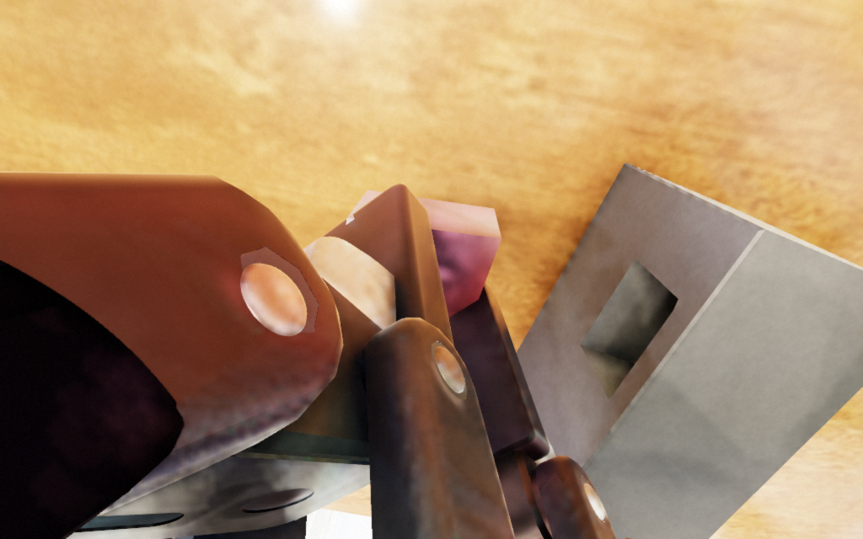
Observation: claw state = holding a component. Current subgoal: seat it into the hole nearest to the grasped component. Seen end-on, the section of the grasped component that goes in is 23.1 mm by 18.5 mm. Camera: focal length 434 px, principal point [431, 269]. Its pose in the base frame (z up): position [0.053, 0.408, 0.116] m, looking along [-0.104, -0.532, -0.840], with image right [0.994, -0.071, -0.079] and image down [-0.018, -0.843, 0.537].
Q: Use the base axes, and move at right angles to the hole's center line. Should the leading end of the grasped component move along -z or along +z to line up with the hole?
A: +z

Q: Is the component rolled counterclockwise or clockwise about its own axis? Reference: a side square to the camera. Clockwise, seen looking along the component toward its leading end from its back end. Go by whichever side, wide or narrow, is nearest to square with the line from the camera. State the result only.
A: clockwise

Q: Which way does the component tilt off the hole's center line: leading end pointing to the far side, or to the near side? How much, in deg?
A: 4° to the near side

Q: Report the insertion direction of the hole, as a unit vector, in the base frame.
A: [0.91, -0.42, 0.00]

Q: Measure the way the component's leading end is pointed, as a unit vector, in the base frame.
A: [0.94, -0.33, 0.01]

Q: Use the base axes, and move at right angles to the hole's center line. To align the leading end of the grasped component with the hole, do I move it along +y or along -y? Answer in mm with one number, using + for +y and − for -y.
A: 1.3

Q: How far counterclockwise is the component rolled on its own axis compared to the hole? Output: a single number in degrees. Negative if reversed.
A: -1

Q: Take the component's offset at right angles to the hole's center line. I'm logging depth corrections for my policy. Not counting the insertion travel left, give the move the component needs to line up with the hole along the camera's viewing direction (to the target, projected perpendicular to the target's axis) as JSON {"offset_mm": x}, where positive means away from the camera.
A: {"offset_mm": -2.4}

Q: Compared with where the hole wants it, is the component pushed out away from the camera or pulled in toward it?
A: Pushed out

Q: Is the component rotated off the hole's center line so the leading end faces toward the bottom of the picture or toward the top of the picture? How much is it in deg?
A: 4° up

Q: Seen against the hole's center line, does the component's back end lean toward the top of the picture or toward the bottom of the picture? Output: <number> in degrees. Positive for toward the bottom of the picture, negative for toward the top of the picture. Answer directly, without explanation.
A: 4
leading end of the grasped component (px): [478, 273]
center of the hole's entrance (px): [622, 326]
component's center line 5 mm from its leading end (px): [455, 267]
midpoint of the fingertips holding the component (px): [408, 269]
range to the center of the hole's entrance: 10.0 cm
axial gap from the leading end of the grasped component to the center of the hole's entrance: 32.1 mm
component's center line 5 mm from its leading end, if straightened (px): [455, 265]
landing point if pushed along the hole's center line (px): [616, 324]
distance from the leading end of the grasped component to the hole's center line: 2.4 mm
